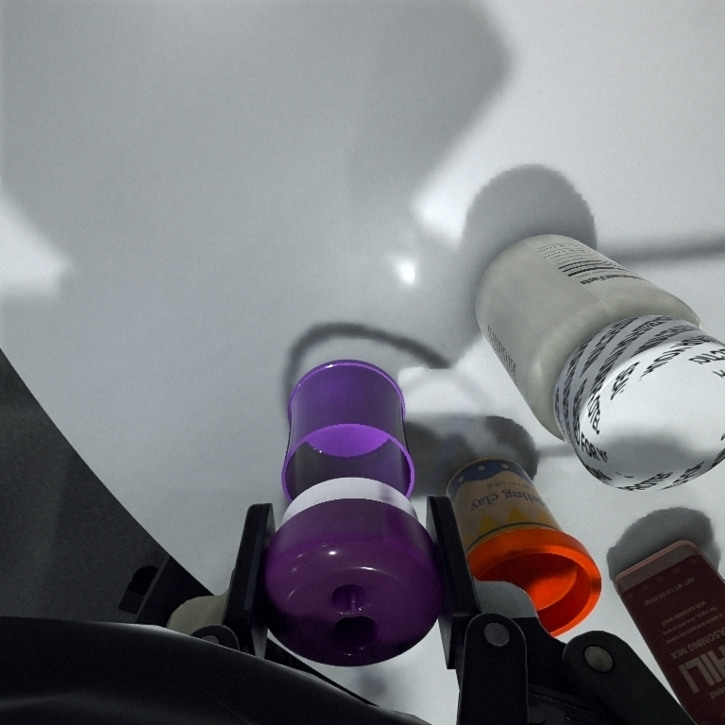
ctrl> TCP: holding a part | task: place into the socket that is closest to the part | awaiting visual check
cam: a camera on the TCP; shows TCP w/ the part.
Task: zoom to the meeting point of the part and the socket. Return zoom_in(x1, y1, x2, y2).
zoom_in(180, 350, 510, 680)
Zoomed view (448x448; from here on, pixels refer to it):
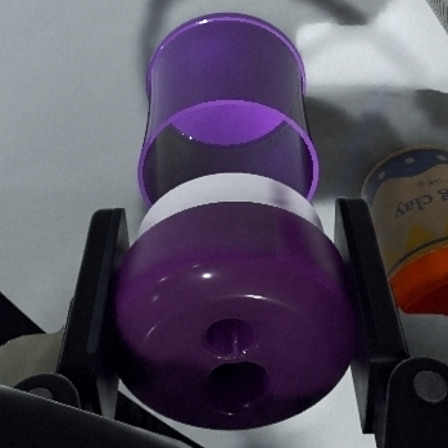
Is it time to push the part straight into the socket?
Yes. It's lined up and straight, so push it straight in.
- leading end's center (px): (231, 248)
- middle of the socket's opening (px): (228, 175)
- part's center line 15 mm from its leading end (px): (232, 305)
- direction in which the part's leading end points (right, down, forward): [-0.04, -0.43, 0.90]
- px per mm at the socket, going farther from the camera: 3.3
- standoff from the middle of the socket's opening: 23.1 mm
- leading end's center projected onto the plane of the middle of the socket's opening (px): (229, 177)
